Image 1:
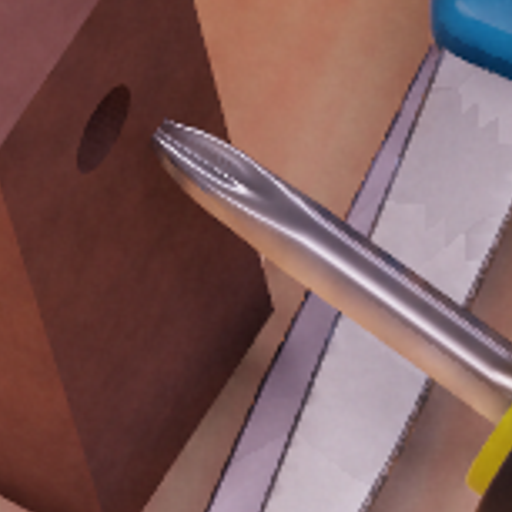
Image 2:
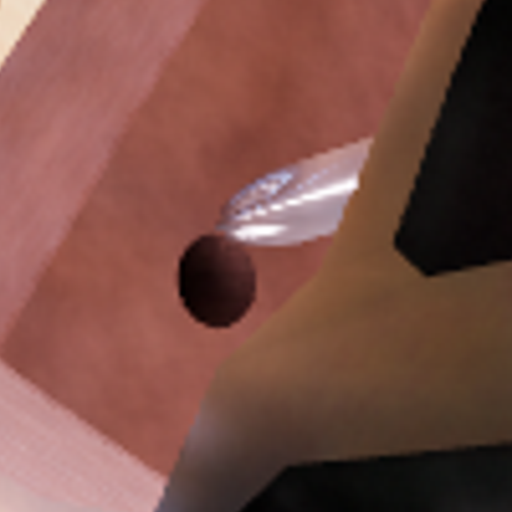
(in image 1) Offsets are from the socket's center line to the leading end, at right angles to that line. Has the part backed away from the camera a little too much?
Yes

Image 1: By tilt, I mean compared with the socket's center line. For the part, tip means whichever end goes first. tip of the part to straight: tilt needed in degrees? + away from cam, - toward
+13°

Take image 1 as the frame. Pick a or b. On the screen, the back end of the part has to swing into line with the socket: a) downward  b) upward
b

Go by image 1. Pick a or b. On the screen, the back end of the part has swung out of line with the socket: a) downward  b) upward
a

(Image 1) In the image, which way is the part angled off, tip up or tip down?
Tip up

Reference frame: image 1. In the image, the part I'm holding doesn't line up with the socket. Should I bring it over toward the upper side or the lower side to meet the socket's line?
lower

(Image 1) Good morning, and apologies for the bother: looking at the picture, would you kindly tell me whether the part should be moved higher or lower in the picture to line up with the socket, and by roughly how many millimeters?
Lower, by 1.8 mm

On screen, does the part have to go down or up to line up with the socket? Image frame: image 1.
Down
